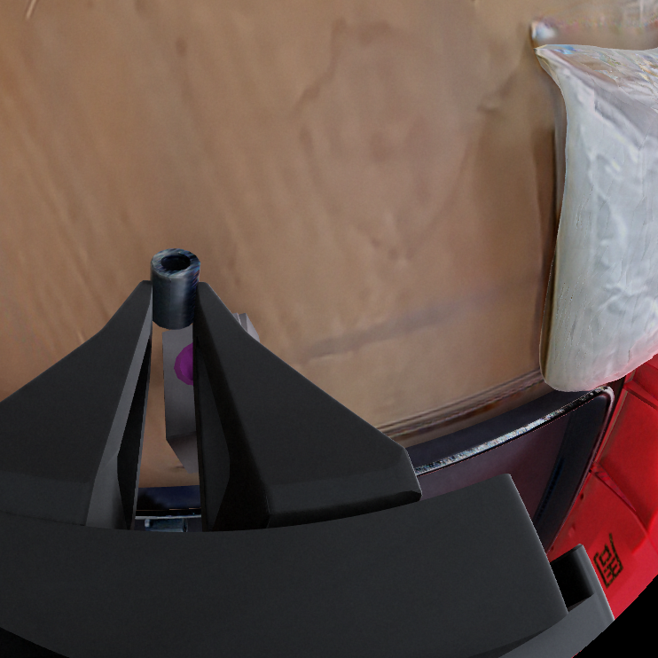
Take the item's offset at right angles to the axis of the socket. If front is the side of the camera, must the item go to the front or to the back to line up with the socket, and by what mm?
To the front, 1.9 mm.
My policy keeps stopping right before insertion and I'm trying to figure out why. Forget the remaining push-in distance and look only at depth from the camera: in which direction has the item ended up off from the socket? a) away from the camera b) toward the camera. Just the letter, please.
a
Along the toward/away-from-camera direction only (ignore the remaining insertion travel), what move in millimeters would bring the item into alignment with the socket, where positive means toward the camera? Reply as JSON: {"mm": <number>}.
{"mm": 1.9}
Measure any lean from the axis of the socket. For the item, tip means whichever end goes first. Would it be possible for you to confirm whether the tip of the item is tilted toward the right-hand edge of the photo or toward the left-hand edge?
It is tilted toward the left-hand edge.
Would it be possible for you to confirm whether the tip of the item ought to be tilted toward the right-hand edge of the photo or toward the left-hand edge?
It ought to be tilted toward the right-hand edge.
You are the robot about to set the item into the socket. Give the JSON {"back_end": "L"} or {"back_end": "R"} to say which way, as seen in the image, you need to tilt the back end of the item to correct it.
{"back_end": "L"}
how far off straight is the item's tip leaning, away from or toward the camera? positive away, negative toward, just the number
+6°
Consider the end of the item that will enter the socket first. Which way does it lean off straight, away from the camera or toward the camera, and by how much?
Away from the camera, 6°
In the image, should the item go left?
No
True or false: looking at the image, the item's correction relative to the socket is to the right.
True
